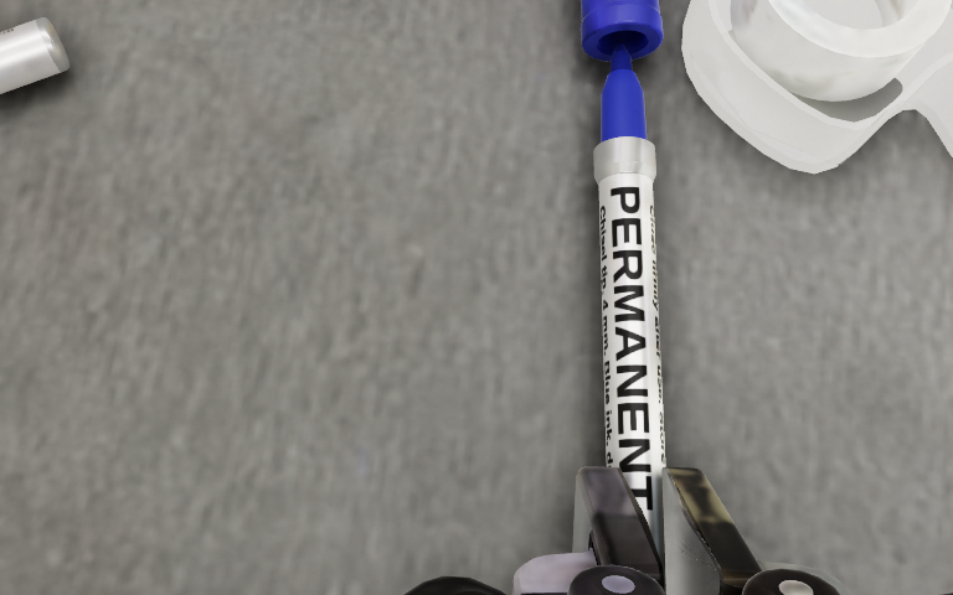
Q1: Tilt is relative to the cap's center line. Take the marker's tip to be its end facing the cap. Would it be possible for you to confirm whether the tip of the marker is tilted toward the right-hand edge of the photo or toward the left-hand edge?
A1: It is tilted toward the right-hand edge.

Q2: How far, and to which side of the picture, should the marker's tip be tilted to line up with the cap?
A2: 2° to the left

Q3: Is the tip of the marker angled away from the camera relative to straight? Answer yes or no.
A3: yes

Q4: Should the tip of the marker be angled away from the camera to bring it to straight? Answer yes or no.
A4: no
